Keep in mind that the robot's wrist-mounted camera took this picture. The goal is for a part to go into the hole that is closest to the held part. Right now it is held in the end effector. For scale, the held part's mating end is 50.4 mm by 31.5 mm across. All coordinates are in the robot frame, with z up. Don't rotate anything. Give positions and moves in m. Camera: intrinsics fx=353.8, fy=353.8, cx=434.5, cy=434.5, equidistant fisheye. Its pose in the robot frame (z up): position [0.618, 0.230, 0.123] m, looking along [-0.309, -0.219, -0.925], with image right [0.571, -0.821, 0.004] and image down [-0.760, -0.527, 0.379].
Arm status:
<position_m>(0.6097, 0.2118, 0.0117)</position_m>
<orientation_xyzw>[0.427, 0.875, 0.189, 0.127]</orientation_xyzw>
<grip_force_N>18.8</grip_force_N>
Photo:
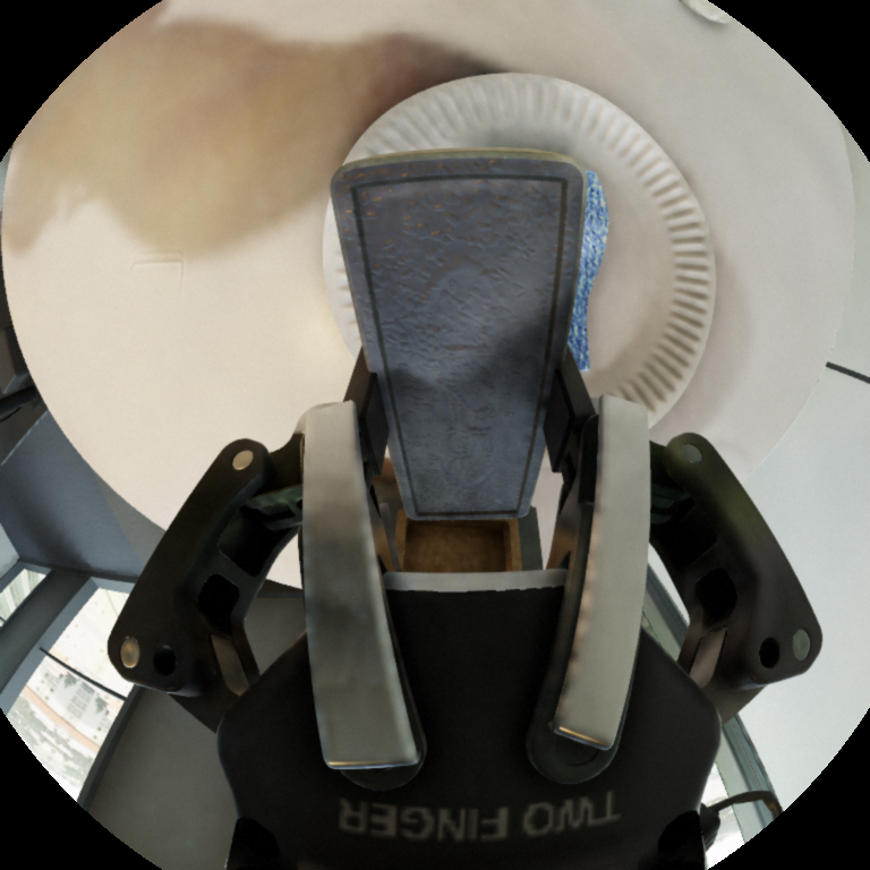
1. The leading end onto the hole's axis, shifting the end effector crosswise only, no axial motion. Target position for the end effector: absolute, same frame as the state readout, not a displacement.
(0.6029, 0.2076, 0.0273)
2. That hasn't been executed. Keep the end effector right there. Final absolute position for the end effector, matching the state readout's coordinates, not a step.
(0.6097, 0.2118, 0.0117)
